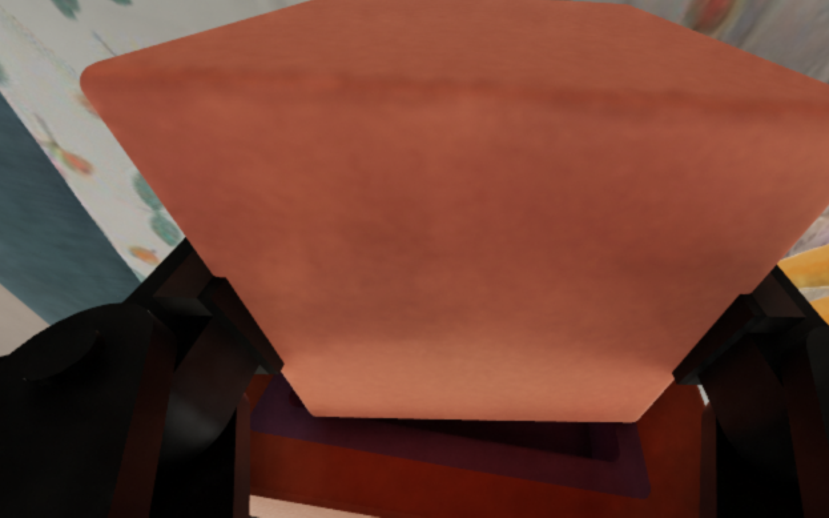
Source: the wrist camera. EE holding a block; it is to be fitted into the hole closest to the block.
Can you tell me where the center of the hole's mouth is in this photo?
(475, 293)

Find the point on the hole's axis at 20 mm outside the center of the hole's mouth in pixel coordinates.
(484, 249)

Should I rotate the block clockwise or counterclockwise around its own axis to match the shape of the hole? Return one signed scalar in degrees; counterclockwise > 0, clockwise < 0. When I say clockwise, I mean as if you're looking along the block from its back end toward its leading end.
-6

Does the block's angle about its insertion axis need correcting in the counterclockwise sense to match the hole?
No.

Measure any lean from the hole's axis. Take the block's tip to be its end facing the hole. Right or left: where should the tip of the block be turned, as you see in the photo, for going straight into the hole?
left

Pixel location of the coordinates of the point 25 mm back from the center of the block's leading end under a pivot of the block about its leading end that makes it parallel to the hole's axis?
(491, 227)

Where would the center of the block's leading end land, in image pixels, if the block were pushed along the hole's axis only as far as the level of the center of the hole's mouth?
(477, 294)

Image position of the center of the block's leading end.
(479, 288)

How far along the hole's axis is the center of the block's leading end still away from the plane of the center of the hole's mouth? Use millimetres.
3.2 mm

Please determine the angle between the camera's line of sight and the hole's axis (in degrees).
36

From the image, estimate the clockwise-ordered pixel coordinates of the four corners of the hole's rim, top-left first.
(394, 199), (580, 232), (622, 464), (283, 405)

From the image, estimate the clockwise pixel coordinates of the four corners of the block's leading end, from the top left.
(388, 209), (571, 216), (637, 425), (309, 419)
